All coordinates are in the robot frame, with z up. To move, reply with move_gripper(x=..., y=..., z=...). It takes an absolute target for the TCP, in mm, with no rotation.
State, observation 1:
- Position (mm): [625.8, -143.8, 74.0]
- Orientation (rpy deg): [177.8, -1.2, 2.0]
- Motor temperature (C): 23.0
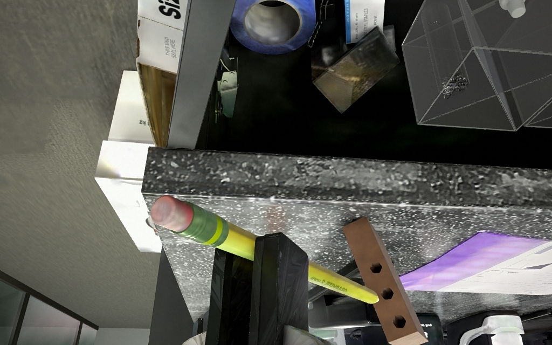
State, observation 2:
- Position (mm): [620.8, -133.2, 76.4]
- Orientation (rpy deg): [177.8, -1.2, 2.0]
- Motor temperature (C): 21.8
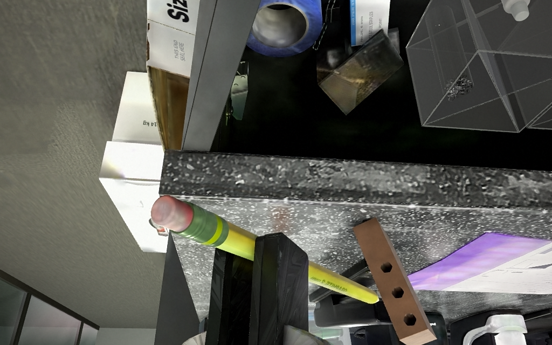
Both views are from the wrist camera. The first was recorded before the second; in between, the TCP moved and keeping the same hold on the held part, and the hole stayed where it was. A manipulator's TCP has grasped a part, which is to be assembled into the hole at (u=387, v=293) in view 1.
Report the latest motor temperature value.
21.8 C
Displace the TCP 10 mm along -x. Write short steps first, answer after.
Now at [620.8, -133.2, 76.4]
Move by [-10.0, 0.0, 0.0]
x: 620.8 - 10.0 = 610.8
y: -133.2 + 0.0 = -133.2
z: 76.4 + 0.0 = 76.4
Final answer: move_gripper(x=610.8, y=-133.2, z=76.4)
